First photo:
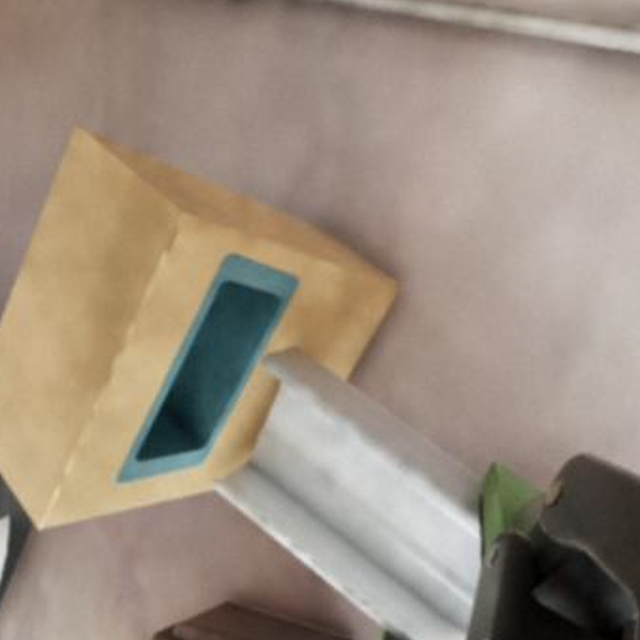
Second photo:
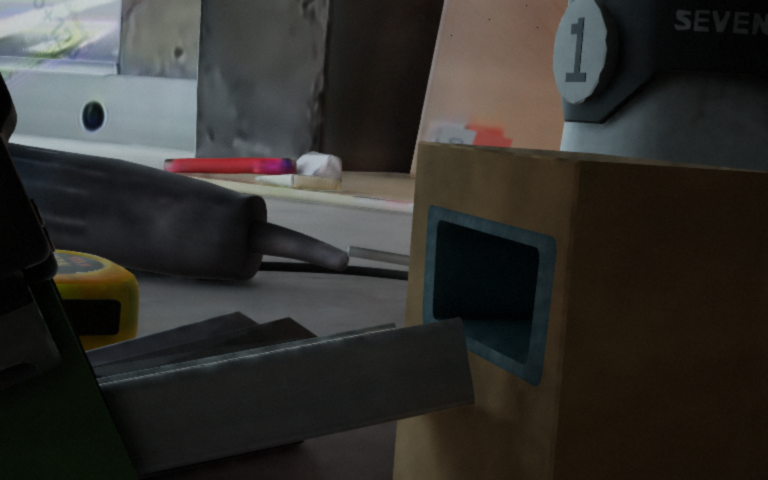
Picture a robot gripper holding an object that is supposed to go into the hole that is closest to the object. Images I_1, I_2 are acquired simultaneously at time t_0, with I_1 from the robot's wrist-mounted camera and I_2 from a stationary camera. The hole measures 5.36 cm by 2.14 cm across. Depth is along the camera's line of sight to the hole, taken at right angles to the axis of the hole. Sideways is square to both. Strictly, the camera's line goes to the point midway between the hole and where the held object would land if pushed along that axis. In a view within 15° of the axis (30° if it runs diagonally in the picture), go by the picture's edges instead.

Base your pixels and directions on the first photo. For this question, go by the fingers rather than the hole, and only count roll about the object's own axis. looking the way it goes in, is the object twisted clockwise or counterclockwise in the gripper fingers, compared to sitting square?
counterclockwise
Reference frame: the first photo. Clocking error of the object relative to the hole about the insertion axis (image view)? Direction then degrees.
CCW 11.5 deg
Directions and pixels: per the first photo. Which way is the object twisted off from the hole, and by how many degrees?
Counterclockwise, 11.5°
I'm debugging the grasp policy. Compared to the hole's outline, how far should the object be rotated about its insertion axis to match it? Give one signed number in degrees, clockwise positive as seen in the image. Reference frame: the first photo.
11.5°
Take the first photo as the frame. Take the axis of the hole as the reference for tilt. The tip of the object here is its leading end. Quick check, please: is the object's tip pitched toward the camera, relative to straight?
Yes
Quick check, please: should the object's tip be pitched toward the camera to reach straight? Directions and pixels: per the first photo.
No
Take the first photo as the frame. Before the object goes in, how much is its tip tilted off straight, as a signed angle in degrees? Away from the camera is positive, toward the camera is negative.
-9.9°
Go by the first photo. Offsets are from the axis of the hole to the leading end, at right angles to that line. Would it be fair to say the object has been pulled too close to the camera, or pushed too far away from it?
pushed
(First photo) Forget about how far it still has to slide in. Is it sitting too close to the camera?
No
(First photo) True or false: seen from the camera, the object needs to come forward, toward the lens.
True
